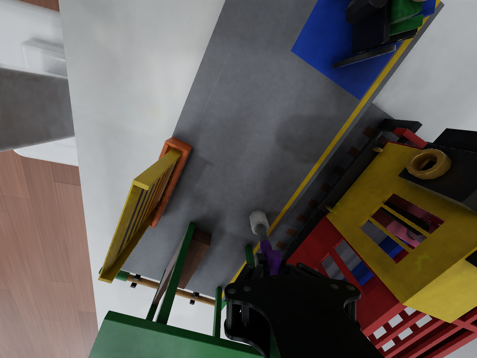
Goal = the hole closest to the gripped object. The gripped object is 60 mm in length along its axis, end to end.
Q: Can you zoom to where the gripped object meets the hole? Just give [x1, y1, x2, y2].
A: [220, 170, 320, 270]
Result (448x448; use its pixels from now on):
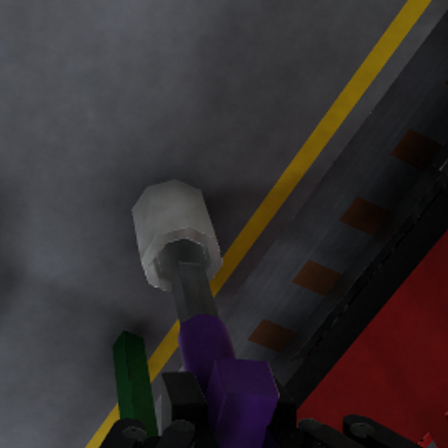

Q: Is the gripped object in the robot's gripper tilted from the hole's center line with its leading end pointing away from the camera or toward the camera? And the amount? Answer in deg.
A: 0°

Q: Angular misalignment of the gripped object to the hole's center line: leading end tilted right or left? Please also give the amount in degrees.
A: 0°

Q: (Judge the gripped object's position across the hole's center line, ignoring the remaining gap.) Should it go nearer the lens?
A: Yes

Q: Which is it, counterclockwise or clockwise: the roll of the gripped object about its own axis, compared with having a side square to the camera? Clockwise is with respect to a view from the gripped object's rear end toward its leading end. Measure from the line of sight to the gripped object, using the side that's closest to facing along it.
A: Clockwise
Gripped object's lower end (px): (186, 270)
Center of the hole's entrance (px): (182, 262)
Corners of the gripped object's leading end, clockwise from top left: (176, 259), (200, 261), (195, 280), (172, 278)
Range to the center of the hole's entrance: 23.2 cm
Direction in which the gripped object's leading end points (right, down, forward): [-0.05, -0.39, 0.92]

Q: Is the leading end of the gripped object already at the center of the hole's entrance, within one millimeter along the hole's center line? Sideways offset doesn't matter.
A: Yes
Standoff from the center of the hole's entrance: 0.5 mm
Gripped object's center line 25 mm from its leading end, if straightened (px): (202, 334)
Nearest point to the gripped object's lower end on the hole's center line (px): (182, 263)
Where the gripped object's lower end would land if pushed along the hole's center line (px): (185, 268)
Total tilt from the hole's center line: 0°
